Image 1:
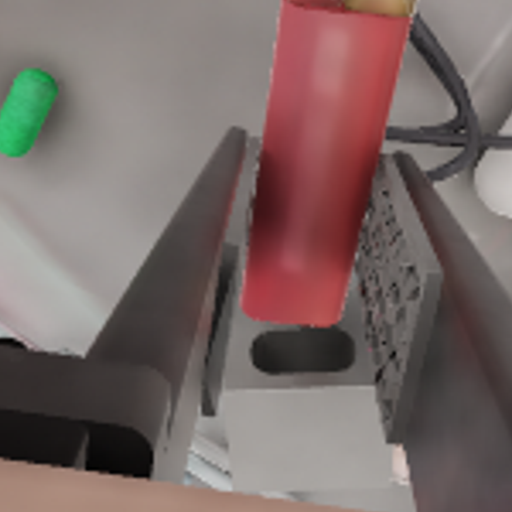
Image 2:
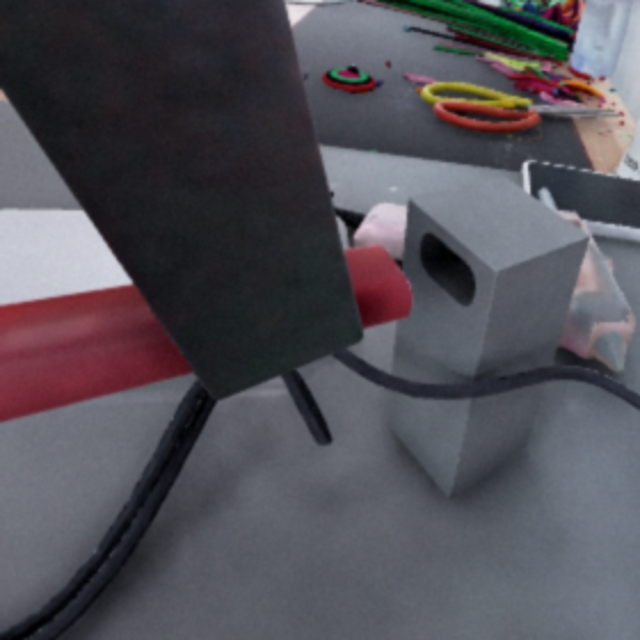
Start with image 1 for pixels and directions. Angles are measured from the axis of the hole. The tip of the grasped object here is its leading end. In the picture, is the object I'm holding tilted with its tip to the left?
Yes
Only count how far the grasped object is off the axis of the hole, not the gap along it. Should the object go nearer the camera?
No
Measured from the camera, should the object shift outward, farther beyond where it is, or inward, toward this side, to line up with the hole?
Outward
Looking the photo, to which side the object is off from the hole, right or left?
Left
